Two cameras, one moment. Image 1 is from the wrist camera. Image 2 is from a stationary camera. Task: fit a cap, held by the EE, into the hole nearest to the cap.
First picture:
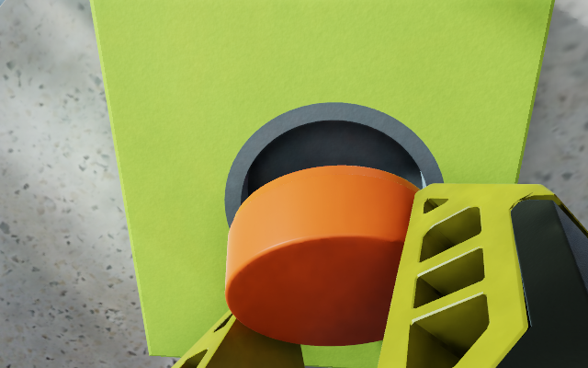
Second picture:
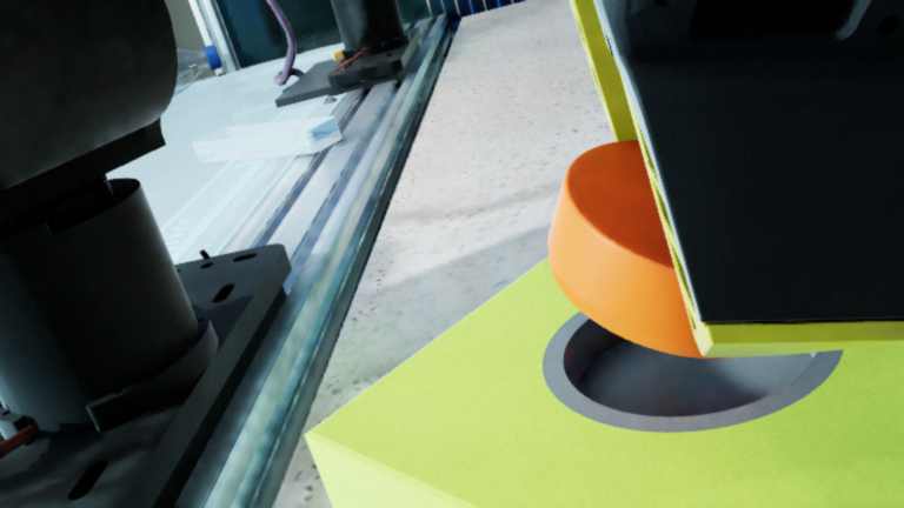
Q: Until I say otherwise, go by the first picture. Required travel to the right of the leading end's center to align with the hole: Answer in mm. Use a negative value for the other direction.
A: -0.3
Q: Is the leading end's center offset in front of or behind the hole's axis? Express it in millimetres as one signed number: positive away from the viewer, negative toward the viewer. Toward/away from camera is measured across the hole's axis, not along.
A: -1.4
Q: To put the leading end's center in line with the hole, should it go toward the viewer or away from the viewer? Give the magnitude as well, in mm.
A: Away, 1.4 mm
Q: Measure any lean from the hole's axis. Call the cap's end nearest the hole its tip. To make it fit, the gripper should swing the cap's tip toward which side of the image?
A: Right
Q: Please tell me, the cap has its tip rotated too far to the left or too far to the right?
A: Too far to the left.
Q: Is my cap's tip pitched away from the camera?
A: No.
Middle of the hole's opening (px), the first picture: (332,210)
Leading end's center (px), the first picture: (333,234)
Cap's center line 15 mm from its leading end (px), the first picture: (337,288)
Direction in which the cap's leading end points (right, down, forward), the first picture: [-0.01, -0.75, 0.66]
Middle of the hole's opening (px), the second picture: (684,341)
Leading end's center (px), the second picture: (668,275)
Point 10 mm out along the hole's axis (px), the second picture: (677,300)
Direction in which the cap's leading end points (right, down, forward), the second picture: [-0.12, 0.81, 0.58]
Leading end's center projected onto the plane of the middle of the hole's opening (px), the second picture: (679,339)
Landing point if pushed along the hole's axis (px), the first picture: (334,205)
